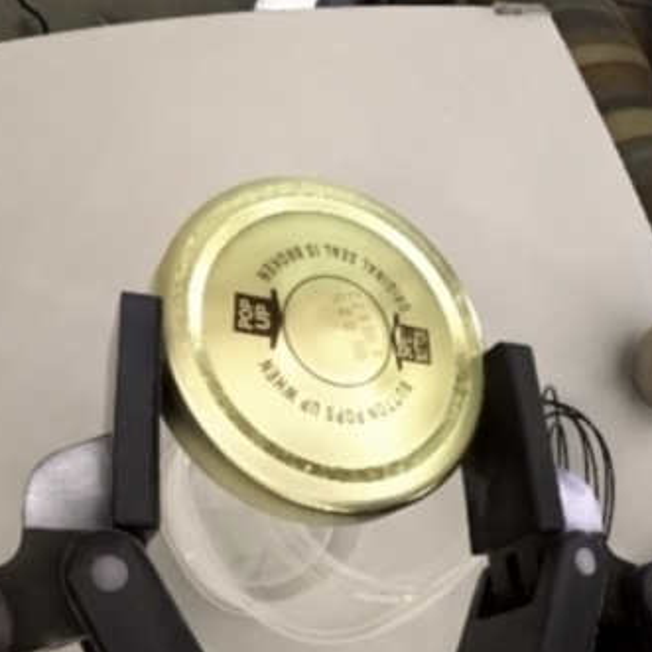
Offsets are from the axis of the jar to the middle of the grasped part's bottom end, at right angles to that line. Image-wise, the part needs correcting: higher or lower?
Lower
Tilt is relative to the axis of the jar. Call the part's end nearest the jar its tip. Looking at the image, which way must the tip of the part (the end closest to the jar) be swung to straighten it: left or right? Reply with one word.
right
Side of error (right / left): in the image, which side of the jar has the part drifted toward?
Left
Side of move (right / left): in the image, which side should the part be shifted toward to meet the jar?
Right
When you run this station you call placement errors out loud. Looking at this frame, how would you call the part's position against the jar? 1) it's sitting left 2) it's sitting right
1
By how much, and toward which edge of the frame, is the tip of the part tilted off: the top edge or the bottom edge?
8° toward the bottom edge
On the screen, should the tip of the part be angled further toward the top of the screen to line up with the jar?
Yes
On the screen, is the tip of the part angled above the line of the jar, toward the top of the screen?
No
